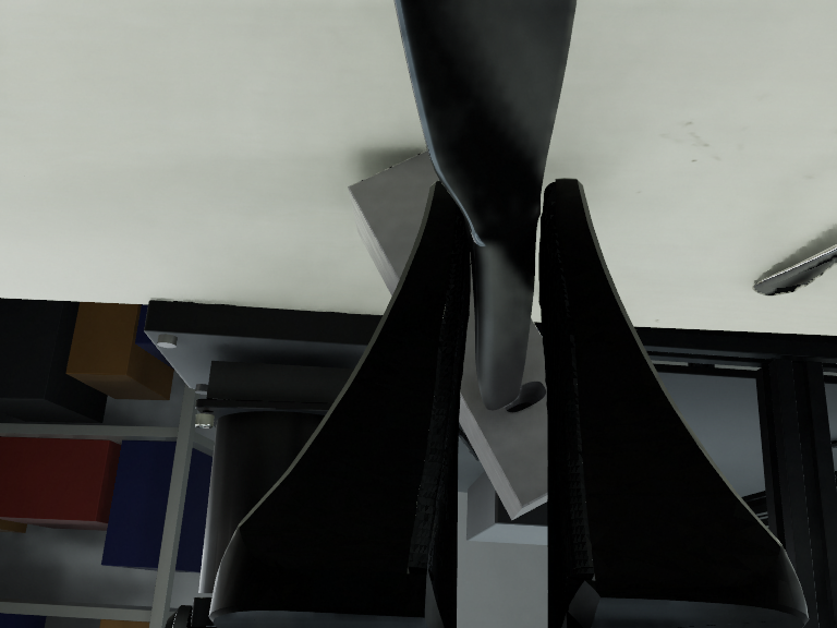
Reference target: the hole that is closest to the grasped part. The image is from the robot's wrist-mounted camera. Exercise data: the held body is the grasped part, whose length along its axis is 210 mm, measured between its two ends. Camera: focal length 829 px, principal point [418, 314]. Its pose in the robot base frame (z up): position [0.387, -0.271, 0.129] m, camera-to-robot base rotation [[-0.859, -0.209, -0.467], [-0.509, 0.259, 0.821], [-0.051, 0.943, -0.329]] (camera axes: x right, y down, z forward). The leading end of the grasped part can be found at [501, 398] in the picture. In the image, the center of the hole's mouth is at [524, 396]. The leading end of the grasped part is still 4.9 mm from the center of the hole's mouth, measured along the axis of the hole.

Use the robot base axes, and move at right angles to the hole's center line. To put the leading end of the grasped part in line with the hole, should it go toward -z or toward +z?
-z
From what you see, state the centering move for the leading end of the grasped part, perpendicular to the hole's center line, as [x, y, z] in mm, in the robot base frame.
[-5.5, -3.5, -2.1]
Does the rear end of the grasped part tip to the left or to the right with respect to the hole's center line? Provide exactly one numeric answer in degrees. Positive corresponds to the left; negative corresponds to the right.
4
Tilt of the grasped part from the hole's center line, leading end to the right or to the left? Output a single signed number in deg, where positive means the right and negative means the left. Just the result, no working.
4
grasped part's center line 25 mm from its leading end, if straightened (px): [508, 374]
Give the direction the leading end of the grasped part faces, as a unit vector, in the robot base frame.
[-0.59, 0.81, 0.00]
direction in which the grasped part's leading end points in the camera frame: [0.09, 0.33, 0.94]
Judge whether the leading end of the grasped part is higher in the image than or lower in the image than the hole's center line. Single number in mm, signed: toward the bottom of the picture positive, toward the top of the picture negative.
1.8
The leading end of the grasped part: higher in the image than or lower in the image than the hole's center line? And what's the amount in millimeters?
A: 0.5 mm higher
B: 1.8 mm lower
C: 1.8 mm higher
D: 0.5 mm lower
B
